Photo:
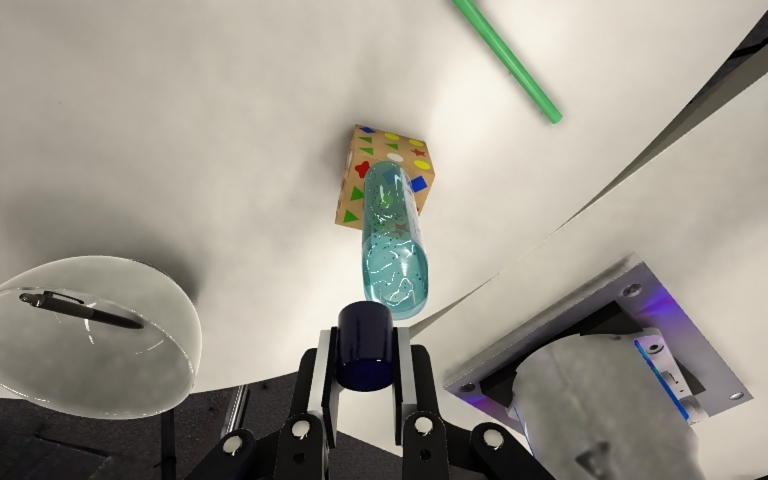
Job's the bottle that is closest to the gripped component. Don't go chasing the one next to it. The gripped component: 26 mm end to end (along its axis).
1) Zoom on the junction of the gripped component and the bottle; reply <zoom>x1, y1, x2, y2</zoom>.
<zoom>270, 240, 450, 420</zoom>
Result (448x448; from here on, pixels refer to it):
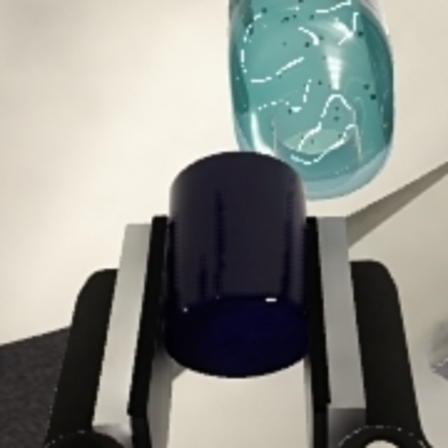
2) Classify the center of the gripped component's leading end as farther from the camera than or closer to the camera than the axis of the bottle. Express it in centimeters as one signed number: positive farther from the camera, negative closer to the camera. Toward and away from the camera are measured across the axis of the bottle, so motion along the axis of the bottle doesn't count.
-0.1
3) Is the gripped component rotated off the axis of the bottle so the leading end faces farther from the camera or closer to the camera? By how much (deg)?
Closer, 5 degrees
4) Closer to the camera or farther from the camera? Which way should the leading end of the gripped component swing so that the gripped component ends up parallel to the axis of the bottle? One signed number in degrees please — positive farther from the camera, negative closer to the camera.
5
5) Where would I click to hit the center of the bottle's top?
[312, 121]
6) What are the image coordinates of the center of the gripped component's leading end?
[237, 193]
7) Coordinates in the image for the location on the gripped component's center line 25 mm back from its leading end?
[241, 332]
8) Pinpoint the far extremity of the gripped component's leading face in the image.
[241, 234]
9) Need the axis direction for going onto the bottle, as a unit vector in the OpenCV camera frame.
[-0.04, -0.58, 0.81]
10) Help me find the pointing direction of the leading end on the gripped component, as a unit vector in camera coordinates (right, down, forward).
[-0.06, -0.65, 0.76]
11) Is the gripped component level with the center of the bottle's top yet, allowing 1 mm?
No
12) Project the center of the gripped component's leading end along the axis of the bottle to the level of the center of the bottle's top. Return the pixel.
[237, 122]
